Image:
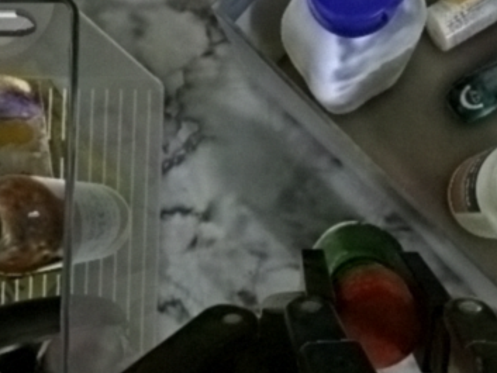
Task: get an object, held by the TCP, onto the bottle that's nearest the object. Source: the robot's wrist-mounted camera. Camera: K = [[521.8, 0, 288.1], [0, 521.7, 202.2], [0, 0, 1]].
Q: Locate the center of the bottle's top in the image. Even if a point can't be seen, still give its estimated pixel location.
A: [366, 299]
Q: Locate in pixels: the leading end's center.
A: [366, 303]
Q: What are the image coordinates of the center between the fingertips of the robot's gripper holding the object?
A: [357, 278]
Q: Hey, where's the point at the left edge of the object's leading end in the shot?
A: [322, 305]
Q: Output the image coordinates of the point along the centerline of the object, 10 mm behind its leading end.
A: [373, 321]
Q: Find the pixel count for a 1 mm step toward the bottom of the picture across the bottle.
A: 3.2
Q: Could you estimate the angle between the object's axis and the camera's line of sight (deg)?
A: 31
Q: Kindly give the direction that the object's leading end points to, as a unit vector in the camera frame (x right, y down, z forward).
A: [-0.04, -0.30, 0.95]
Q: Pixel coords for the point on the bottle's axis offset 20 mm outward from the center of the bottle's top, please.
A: [369, 310]
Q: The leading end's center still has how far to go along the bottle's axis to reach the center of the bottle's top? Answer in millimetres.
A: Can't tell exactly from nearly end-on: probably 3 to 21 mm. A look from the side would help.
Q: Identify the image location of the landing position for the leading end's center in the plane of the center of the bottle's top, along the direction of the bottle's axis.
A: [365, 299]
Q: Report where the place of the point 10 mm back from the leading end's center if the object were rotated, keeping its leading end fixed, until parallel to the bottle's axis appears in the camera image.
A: [368, 309]
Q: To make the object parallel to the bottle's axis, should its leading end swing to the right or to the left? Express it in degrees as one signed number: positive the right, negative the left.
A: 8
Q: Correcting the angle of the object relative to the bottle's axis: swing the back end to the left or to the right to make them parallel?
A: Left
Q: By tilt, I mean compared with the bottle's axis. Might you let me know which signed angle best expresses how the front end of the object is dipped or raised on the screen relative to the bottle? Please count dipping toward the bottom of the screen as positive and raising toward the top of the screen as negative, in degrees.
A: -20°
